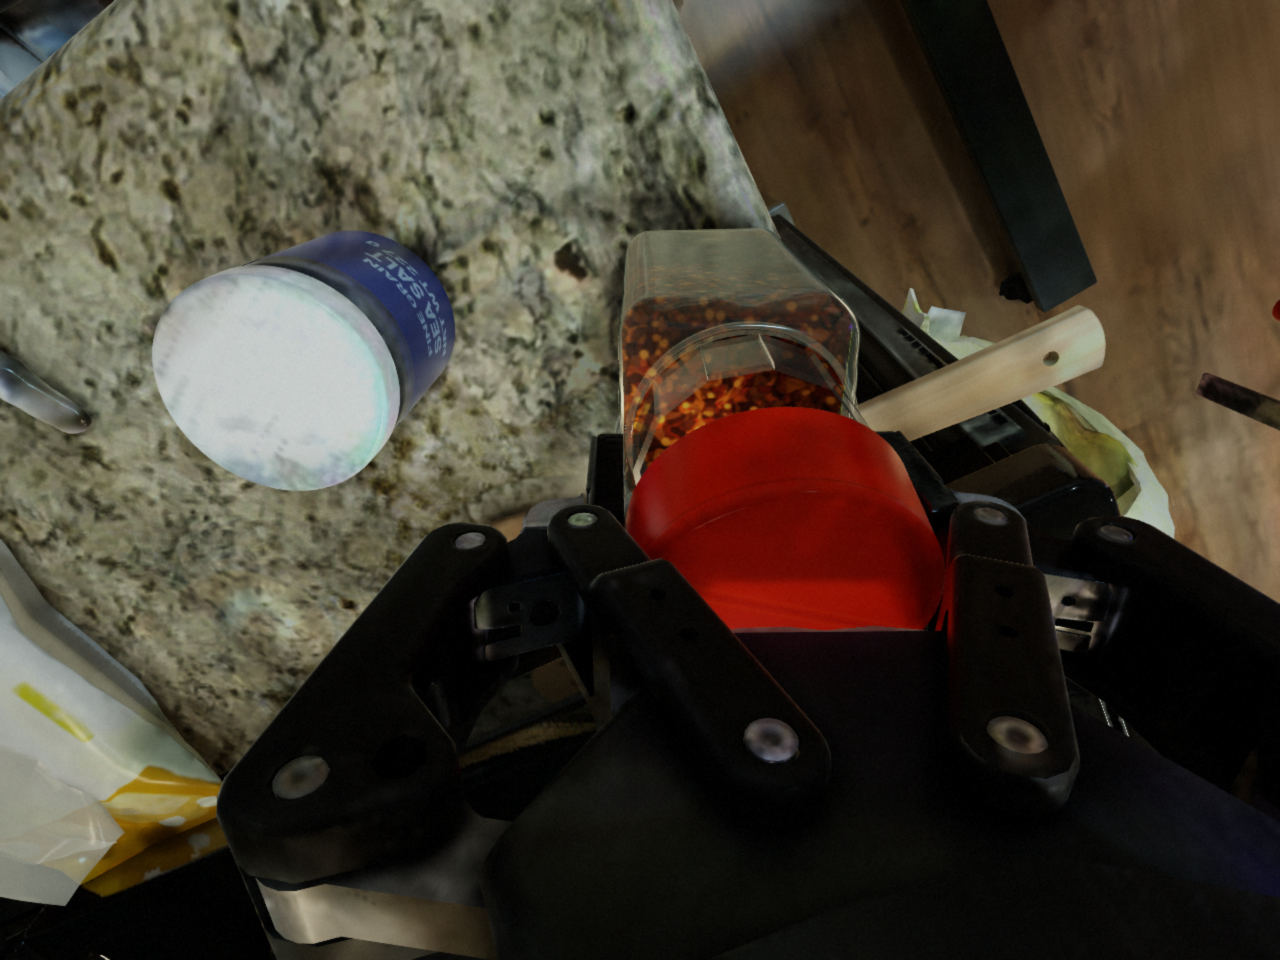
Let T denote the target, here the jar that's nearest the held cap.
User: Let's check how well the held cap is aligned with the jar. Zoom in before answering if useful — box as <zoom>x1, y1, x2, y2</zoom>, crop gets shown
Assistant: <zoom>520, 300, 930, 710</zoom>
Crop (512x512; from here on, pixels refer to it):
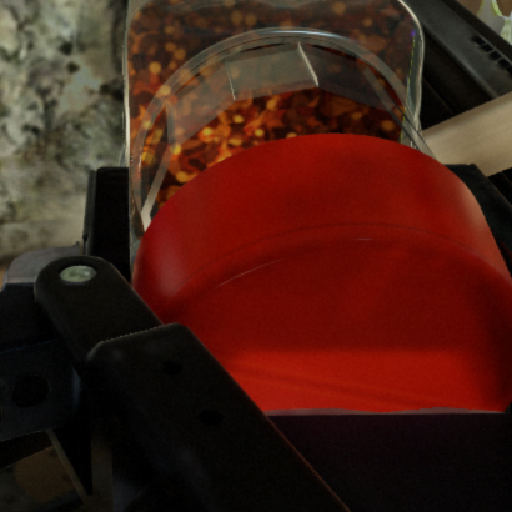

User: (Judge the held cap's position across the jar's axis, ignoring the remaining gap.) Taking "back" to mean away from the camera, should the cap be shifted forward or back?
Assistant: forward

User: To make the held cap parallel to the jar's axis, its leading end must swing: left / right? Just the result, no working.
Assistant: left

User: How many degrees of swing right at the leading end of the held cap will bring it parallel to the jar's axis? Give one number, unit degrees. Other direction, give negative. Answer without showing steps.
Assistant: -4

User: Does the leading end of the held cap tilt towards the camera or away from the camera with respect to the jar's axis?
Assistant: towards

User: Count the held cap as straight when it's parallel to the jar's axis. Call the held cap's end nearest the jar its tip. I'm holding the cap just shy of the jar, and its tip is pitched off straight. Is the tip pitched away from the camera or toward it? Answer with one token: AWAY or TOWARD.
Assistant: TOWARD
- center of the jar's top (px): (292, 223)
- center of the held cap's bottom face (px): (307, 278)
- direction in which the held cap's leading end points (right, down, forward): [-0.01, -0.65, 0.76]
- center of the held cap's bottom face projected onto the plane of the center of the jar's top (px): (299, 251)
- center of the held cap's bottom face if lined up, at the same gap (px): (300, 249)
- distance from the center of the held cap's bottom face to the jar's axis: 5.6 mm
